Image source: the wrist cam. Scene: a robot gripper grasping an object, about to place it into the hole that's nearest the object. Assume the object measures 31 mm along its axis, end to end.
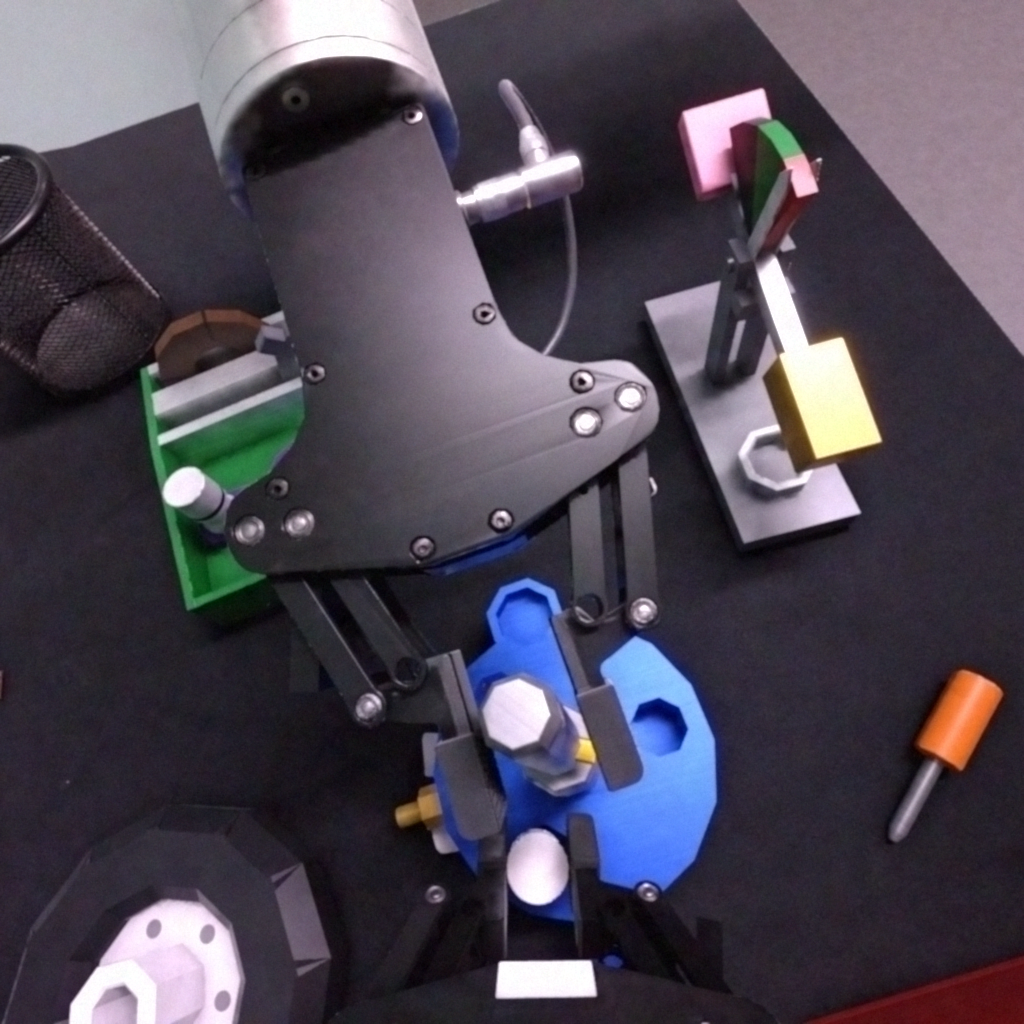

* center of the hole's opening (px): [543, 857]
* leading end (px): [536, 859]
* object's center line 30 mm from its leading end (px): [537, 867]
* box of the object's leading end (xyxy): [509, 828, 563, 890]
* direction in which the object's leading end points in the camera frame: [0.03, 0.42, 0.91]
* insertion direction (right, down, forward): [0.16, 0.41, 0.90]
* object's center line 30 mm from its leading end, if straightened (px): [523, 868]
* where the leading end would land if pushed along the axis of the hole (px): [537, 858]
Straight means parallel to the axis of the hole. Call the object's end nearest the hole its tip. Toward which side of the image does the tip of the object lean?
Left
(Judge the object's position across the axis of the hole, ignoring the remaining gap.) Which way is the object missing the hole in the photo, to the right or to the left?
It's missing it to the left.
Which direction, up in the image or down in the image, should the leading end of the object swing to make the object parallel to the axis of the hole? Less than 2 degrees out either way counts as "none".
none
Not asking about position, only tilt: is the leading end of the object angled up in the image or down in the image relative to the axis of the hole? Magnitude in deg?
0 degrees
